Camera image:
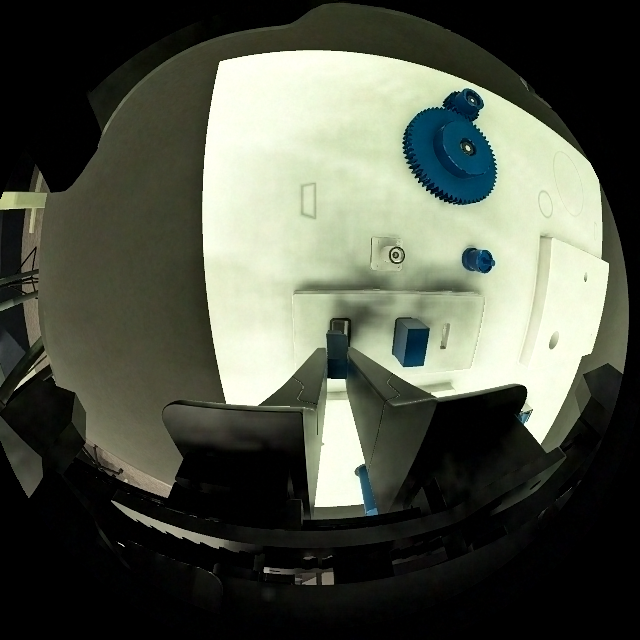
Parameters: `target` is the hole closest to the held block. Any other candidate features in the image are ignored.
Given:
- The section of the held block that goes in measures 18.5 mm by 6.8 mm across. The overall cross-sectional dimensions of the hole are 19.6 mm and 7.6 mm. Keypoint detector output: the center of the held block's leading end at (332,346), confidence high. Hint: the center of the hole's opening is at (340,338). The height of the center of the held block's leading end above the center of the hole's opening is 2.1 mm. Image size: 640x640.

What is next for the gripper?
Turn the held block 3° anticlockwise, as seen from its back end. Move the held block 5 mm to the right and 3 mm nearer to the camera. Then slide it straight in.
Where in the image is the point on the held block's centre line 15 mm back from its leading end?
(335,358)
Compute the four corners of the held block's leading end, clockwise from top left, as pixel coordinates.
(327,329), (340,330), (338,362), (325,362)
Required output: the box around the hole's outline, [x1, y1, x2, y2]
[332, 321, 347, 355]
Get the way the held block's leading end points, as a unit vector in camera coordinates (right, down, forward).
[-0.03, -0.28, 0.96]
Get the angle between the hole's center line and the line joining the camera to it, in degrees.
23
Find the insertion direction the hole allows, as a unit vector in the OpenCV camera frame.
[-0.03, -0.30, 0.95]
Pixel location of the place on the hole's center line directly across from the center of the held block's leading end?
(340,340)
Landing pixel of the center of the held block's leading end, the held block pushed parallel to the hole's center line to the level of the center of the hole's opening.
(332,345)
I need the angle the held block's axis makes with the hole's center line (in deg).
2
